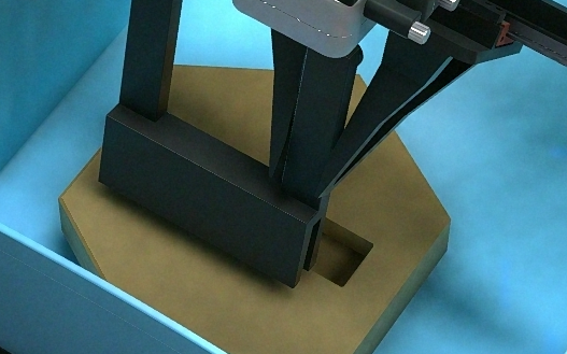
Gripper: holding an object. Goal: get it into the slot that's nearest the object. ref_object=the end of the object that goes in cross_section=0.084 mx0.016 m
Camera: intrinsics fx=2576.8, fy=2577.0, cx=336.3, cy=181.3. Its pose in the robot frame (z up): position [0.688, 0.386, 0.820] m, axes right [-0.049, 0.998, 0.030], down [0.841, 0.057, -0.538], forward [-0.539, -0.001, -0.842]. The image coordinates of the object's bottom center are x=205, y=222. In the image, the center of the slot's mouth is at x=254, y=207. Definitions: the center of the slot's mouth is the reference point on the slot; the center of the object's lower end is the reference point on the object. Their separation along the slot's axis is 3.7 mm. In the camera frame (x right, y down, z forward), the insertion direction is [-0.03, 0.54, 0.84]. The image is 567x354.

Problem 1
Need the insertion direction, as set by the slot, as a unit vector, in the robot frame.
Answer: [0.00, 0.00, -1.00]

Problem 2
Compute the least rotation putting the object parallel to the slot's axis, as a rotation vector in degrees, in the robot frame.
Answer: [6, 12, 0]

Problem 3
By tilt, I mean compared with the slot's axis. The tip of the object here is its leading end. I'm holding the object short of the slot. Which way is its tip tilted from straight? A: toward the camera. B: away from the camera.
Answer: A

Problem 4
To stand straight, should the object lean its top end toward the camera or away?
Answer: toward

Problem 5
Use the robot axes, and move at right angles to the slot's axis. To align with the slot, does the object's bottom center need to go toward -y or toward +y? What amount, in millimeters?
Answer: +y, 17 mm

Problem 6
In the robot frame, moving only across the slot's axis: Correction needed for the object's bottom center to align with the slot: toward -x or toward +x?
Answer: -x

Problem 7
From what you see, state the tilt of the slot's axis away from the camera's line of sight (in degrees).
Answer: 32 degrees

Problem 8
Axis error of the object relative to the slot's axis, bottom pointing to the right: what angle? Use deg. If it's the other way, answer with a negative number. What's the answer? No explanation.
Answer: -7

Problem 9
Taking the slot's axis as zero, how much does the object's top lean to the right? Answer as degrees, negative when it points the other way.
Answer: 7

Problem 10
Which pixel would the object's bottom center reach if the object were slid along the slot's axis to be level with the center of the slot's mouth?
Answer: x=206, y=227

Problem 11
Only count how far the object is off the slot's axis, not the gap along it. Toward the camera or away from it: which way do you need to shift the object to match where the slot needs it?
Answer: Away

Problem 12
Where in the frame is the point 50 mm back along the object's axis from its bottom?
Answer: x=222, y=123

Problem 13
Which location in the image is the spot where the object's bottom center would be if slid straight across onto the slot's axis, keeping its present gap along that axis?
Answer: x=254, y=202

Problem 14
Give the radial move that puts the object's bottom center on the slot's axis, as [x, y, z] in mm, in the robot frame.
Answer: [-9.8, 16.9, 0.0]

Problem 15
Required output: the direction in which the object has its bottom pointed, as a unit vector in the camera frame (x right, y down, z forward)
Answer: [-0.15, 0.69, 0.71]

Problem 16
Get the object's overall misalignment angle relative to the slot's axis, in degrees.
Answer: 14 degrees
